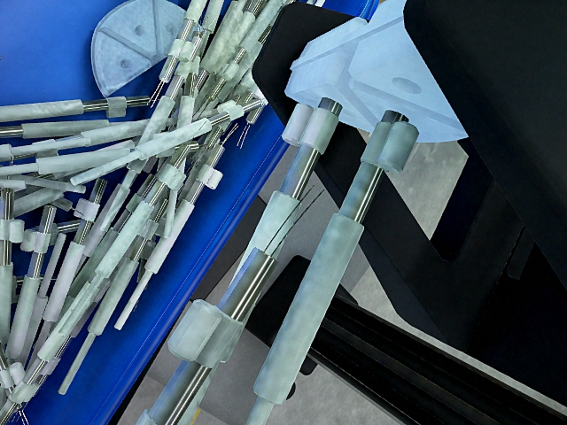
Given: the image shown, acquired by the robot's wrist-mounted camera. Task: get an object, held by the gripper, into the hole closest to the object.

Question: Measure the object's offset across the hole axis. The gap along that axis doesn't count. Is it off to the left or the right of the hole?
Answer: left
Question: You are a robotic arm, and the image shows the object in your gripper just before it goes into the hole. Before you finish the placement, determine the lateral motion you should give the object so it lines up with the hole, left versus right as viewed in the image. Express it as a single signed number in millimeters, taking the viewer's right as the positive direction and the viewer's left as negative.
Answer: +4 mm
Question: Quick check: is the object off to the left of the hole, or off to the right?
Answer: It's off to the left.
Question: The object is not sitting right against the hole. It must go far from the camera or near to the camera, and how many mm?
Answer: Near to the camera, by 2 mm.
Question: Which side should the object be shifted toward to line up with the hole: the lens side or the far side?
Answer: the lens side
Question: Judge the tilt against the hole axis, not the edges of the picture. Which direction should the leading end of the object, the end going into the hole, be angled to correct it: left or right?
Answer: left
